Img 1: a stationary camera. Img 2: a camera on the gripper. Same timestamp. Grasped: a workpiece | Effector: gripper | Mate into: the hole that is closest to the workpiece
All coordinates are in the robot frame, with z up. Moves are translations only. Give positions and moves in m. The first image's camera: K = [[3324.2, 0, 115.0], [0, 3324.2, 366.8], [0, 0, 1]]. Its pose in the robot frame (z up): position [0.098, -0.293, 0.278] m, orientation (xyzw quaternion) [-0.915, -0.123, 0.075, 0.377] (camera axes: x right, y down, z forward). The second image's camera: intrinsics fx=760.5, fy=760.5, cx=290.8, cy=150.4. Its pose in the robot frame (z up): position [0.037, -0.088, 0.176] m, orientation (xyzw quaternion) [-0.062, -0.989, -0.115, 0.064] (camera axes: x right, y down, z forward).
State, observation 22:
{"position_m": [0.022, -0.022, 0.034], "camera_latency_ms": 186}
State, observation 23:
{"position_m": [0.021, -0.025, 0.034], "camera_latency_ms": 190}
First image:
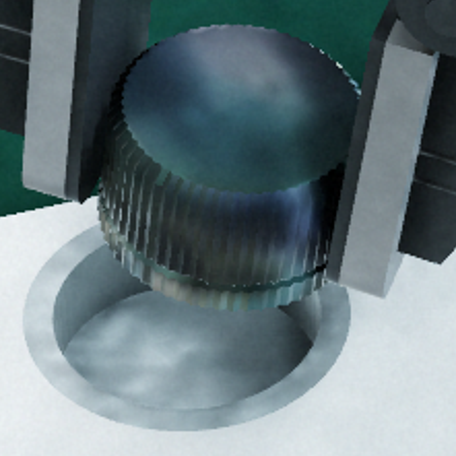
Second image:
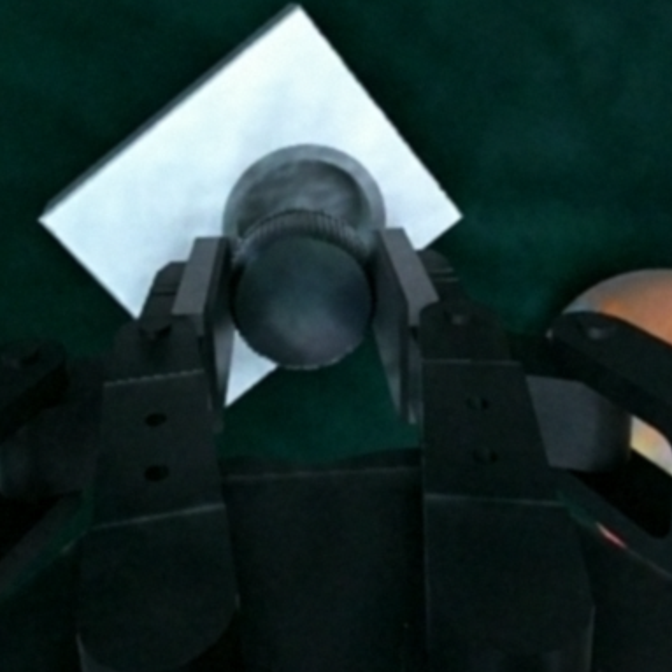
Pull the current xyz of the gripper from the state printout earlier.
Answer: [0.021, -0.025, 0.034]

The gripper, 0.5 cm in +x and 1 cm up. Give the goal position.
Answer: [0.026, -0.025, 0.044]

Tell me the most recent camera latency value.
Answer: 190 ms

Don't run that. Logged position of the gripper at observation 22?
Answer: [0.022, -0.022, 0.034]
